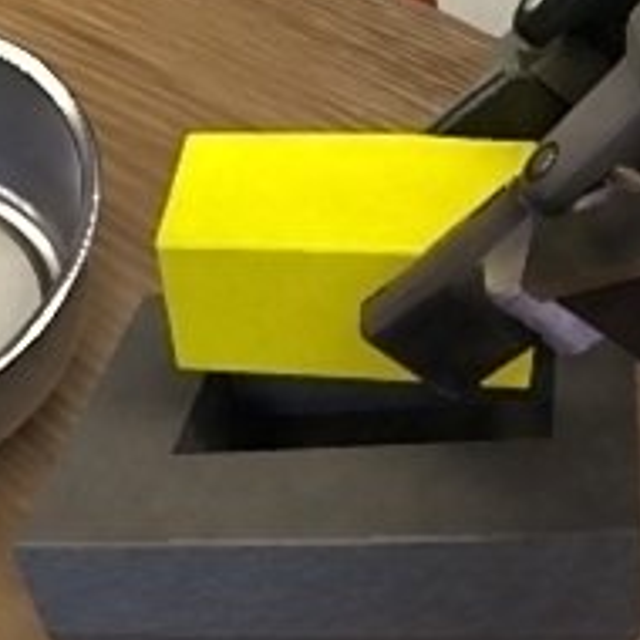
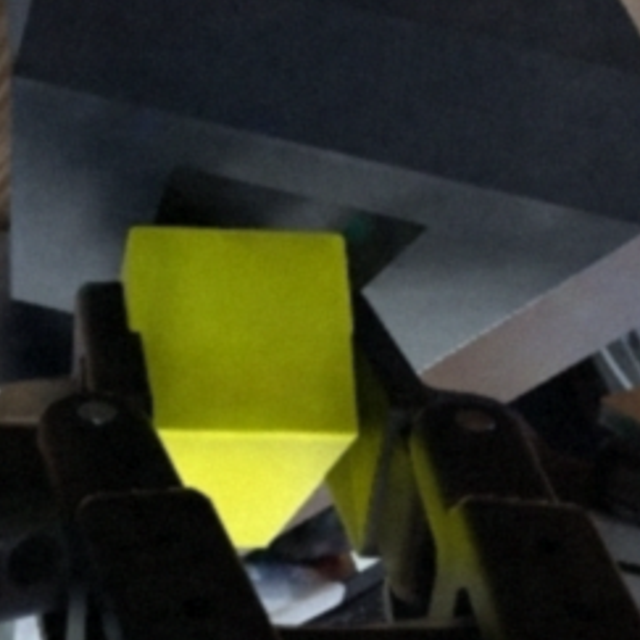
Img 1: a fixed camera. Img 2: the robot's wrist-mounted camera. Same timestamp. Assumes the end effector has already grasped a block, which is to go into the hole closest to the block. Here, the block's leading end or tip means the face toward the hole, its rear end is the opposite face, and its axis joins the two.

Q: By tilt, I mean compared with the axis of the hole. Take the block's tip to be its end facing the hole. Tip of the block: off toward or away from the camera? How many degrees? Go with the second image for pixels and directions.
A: Away, 9°

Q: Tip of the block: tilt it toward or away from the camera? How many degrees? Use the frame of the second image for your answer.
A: Toward, 9°

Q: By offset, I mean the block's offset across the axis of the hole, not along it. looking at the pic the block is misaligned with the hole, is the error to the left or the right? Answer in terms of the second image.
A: to the left

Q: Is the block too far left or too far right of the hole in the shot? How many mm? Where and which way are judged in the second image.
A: Left, 6 mm

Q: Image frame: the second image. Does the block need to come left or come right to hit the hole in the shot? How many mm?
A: Right, 6 mm

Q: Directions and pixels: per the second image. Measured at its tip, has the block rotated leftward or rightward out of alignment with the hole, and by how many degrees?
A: Leftward, 13°

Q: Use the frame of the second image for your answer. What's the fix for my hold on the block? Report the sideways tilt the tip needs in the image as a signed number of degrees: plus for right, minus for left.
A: 13°

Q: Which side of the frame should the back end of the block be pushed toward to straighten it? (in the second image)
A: Left
